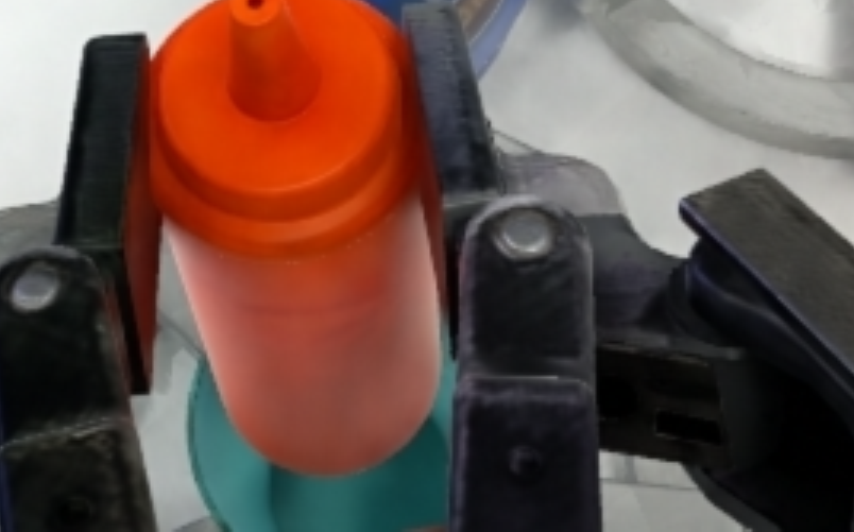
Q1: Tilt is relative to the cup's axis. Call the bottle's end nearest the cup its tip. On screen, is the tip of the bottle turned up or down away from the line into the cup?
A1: down
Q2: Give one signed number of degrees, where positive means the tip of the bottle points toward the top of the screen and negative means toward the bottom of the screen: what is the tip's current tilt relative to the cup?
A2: -7
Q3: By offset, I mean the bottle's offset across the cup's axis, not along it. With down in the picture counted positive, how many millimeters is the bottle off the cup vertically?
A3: -7.5 mm
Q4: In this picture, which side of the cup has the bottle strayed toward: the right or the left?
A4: It has strayed toward the left.
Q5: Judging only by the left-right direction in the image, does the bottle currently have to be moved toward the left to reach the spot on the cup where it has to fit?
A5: No
